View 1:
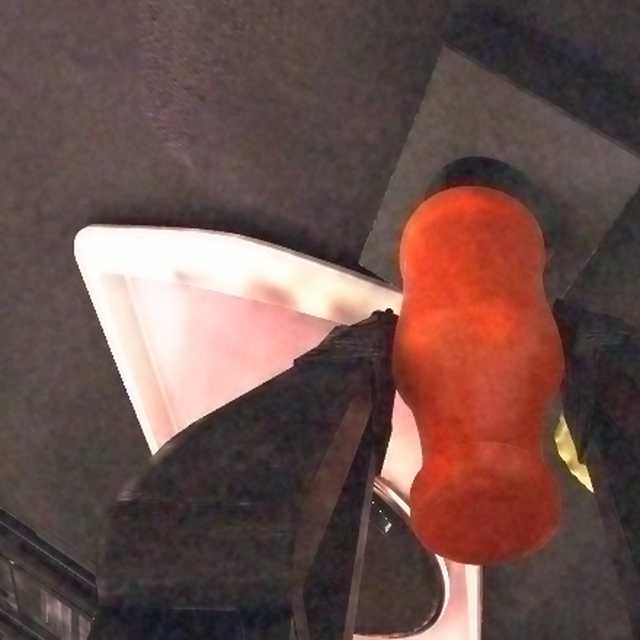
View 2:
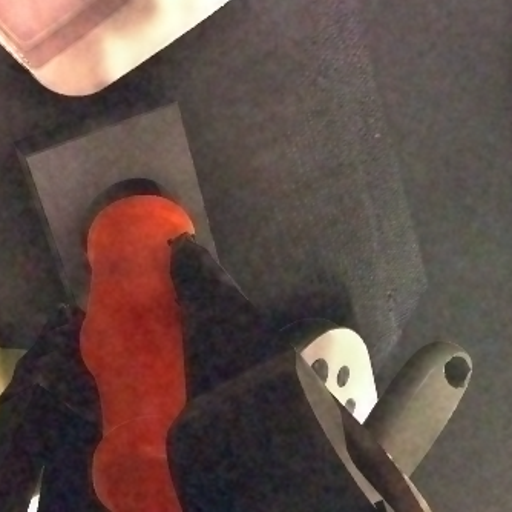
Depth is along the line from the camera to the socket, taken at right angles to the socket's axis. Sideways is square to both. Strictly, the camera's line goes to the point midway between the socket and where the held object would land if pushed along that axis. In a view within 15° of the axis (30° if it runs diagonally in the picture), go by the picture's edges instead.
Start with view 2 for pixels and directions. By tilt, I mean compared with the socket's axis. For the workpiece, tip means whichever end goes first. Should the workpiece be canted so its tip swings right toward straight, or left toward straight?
Left
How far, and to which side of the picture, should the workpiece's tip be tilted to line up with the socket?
18° to the left
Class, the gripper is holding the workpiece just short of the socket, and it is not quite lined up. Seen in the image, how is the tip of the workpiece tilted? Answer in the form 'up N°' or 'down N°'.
up 15°
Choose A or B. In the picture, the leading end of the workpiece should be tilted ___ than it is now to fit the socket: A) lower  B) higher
A
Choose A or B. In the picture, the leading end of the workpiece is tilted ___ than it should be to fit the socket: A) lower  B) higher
B
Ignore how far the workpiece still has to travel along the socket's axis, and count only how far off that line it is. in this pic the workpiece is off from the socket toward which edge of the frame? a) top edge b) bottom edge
a
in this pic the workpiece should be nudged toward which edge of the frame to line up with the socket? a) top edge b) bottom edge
b
